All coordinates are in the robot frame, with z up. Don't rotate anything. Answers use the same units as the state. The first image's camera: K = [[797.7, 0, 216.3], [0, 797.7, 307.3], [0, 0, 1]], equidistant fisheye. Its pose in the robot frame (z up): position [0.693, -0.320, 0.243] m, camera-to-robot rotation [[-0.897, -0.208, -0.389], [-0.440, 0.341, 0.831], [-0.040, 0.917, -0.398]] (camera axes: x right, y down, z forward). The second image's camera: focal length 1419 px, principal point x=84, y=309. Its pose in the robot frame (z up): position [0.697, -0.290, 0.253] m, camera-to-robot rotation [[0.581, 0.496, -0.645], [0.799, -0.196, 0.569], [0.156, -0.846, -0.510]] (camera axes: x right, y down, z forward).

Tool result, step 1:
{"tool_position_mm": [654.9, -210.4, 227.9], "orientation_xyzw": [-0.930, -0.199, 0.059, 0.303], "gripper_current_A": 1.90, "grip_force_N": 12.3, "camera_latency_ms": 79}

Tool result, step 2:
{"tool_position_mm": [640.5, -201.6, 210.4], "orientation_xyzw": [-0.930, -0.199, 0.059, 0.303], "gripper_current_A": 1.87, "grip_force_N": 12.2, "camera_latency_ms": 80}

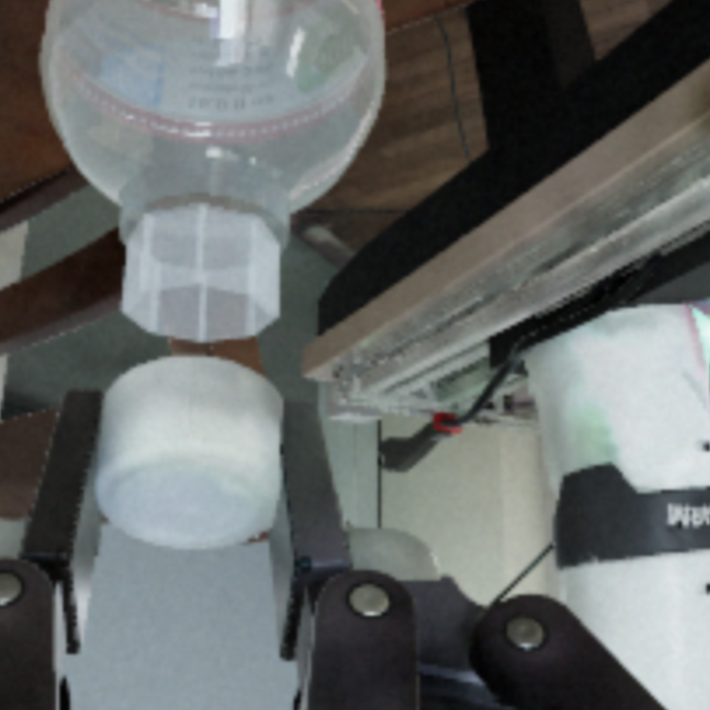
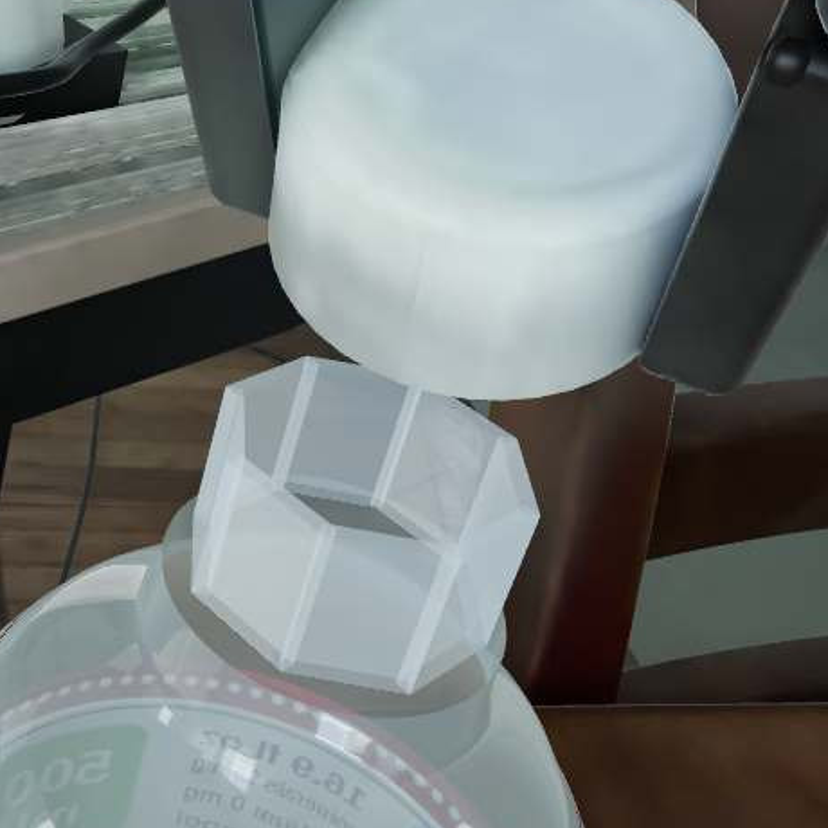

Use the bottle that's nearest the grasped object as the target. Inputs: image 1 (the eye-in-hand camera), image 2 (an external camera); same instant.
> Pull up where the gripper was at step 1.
[654.9, -210.4, 227.9]
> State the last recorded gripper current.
1.87 A
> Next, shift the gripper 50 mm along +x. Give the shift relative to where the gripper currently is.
[50.0, 0.0, 0.0]
